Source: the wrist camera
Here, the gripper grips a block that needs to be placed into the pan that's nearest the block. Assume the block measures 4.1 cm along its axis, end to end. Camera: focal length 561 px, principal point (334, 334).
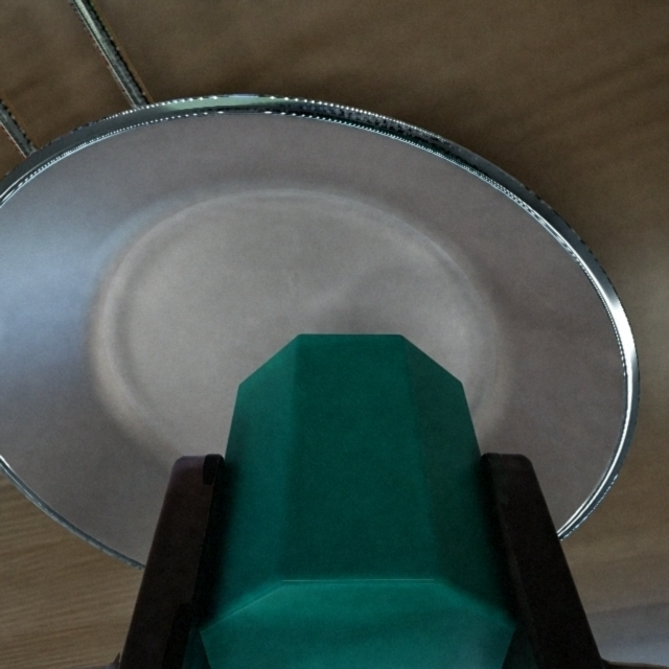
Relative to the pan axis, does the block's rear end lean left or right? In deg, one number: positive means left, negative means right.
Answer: -5.1

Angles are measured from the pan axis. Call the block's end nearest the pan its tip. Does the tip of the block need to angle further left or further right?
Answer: Further right

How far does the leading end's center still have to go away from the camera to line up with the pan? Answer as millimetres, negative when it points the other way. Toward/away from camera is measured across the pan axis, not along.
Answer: 18.4

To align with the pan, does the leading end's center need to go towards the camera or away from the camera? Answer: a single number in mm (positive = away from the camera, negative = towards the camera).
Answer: 18.4

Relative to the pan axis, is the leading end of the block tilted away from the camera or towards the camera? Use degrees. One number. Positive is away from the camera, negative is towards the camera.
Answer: -0.5

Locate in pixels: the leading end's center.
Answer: (349, 412)

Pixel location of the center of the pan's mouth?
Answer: (283, 443)

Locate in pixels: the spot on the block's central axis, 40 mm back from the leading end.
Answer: (357, 651)

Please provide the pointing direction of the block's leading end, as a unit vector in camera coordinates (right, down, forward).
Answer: [0.00, -0.62, 0.79]

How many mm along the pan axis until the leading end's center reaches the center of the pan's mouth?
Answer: 6.6 mm

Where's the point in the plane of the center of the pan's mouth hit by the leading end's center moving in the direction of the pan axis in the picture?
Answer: (352, 387)

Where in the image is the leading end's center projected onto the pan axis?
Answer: (277, 469)
